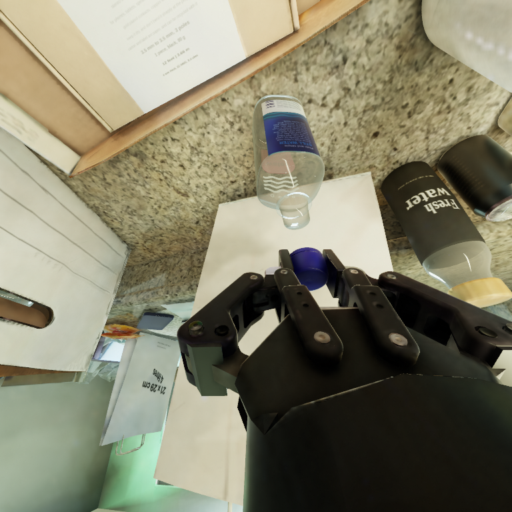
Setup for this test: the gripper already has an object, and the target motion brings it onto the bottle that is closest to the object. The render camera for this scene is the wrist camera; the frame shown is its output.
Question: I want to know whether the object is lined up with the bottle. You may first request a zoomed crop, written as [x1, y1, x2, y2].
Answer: [240, 160, 380, 300]
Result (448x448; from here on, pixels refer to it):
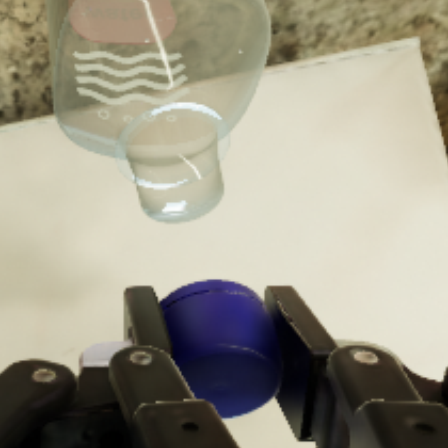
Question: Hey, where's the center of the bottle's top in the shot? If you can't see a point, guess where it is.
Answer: (181, 197)
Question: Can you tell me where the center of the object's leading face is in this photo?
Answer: (207, 318)
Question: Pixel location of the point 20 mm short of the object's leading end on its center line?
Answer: (219, 382)
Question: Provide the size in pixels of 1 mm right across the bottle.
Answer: 3.7
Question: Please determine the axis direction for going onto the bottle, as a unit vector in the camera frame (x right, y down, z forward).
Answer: [-0.05, -0.85, 0.53]
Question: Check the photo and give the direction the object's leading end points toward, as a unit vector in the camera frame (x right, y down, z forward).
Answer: [0.02, -0.72, 0.69]
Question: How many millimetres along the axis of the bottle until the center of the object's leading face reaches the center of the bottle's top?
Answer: 37 mm
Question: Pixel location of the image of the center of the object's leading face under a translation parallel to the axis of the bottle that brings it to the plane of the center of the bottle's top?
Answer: (183, 205)
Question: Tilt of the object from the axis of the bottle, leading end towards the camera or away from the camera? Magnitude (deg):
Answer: away, 12.3 degrees
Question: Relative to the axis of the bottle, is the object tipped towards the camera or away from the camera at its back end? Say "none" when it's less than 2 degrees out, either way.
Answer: towards
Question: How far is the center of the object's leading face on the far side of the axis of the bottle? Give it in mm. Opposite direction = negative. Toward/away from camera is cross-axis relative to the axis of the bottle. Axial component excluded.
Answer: 4
